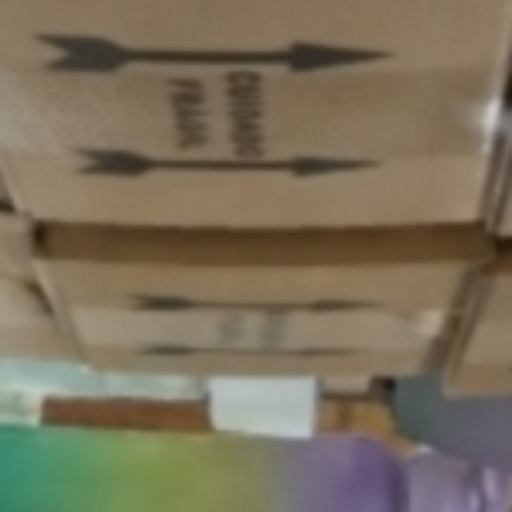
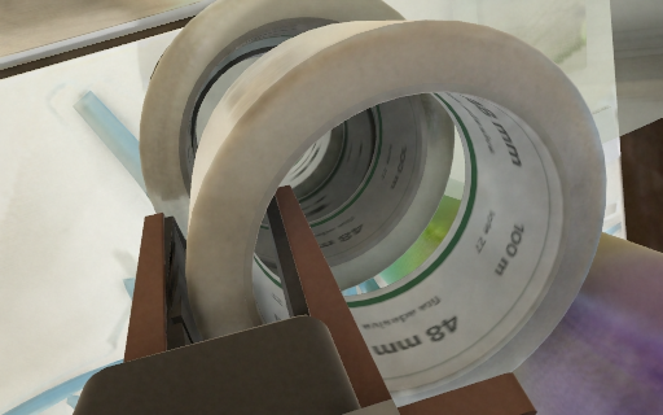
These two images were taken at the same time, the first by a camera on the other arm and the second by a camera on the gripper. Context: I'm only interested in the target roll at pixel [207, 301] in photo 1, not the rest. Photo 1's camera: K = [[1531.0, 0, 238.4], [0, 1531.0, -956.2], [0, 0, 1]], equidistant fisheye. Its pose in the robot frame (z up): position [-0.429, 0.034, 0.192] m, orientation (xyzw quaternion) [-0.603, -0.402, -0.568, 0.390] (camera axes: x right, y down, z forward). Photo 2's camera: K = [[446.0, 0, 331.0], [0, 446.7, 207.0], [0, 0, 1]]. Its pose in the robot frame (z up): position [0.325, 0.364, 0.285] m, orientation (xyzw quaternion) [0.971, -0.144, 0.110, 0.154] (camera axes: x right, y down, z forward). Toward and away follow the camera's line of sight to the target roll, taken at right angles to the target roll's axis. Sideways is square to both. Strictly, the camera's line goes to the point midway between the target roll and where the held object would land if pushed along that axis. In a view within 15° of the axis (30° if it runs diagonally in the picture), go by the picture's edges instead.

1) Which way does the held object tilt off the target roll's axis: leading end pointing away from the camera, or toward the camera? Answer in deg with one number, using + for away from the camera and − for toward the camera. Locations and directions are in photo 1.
4

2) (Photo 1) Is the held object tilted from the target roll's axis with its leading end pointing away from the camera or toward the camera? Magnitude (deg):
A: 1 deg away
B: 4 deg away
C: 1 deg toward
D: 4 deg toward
B

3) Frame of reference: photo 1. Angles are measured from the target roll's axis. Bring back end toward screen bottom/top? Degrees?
Toward screen top, 5°

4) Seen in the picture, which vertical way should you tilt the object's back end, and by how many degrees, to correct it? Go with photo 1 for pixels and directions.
Up, 5°
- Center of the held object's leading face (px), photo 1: [228, 334]
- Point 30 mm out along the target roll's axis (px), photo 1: [269, 303]
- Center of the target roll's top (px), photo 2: [312, 153]
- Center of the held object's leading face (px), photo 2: [358, 194]
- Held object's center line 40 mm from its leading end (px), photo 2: [408, 249]
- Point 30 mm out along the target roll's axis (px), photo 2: [336, 171]
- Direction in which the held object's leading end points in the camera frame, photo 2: [-0.25, -0.37, 0.89]
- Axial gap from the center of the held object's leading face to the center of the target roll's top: 0.010 m
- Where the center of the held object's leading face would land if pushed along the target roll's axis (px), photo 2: [349, 186]
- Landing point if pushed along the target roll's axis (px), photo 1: [207, 333]

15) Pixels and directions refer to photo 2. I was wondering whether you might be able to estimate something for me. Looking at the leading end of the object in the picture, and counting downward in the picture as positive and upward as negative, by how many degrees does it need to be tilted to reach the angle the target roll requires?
+6°

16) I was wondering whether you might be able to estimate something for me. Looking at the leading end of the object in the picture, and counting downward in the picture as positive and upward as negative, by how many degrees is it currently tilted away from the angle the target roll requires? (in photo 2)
-6°
